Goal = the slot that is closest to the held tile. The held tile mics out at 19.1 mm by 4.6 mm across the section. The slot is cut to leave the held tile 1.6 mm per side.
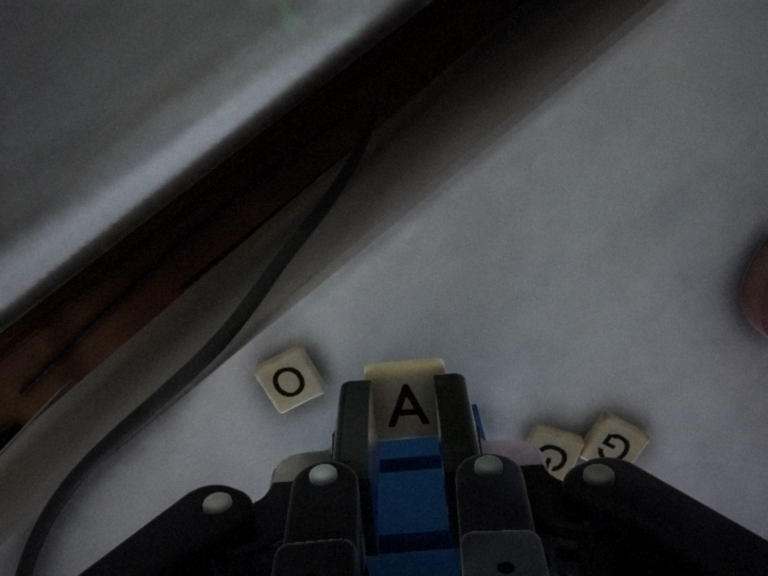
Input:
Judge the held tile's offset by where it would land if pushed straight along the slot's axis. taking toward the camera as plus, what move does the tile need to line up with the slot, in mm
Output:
-4 mm
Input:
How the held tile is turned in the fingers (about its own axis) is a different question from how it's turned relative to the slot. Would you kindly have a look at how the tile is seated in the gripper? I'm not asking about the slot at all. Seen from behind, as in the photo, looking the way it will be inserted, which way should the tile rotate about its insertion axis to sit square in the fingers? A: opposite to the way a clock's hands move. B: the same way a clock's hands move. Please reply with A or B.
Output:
B
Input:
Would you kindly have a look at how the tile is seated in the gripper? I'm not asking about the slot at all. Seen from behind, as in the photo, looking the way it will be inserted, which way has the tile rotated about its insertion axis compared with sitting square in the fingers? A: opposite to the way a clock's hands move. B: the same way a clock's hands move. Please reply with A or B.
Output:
A
